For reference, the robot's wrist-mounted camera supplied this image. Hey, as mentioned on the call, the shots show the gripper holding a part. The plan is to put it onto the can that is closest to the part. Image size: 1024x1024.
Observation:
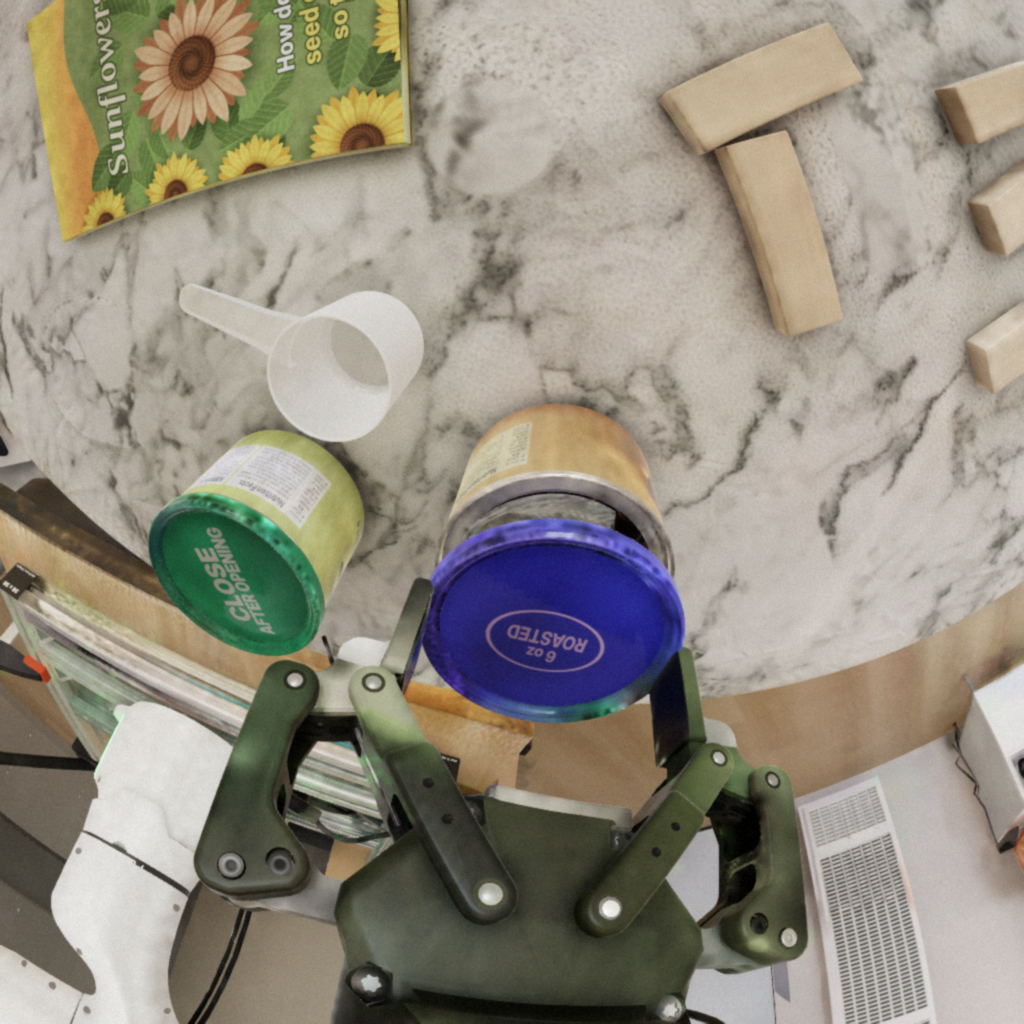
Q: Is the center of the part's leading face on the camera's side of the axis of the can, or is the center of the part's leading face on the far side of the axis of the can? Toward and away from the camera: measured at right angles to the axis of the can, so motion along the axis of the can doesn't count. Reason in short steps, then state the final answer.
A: Leading end at (551, 629), can at (554, 580)
Gap along the axis ≈ 19.6 mm
Pushed straight on, it lands at (553, 589)
Its miss has a component of 9.1 px away from the camera
Scale that way ≈ 2.1 px/mm
Offset = 9.1 / 2.1 = 4.3 mm
Answer: far side

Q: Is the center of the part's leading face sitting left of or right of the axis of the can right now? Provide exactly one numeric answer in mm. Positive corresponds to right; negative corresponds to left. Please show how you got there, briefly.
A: Leading end at (551, 629), can at (554, 580)
Gap along the axis ≈ 19.6 mm
Pushed straight on, it lands at (553, 589)
Its miss has a component of 0.8 px left
Scale that way ≈ 2.82 px/mm
Offset = 0.8 / 2.82 = 0.3 mm
Answer: -0.3

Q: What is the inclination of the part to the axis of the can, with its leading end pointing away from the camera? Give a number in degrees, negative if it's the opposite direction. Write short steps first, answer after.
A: Leading end at (551, 629)
10 mm back along its center line: (550, 651)
If it were straight, that would be at (550, 652)
The difference has a component of 0.9 px towards the camera
At about 2.06 px/mm, that's 0.9 / 2.06 = 0.4 mm
Its tail end leans asin(0.4 / 10) = 2° that way, so its leading end points away from the camera
Answer: 2

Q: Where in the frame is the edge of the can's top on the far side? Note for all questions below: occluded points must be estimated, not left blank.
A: (550, 659)

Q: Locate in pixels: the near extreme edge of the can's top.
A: (558, 473)

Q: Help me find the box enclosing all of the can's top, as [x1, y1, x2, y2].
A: [435, 475, 673, 659]

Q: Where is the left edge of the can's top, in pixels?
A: (434, 575)

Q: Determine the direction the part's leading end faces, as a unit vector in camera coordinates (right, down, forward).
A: [0.10, -0.51, 0.85]

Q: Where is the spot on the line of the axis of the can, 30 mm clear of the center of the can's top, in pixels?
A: (551, 644)

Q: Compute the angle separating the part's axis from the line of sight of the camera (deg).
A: 44
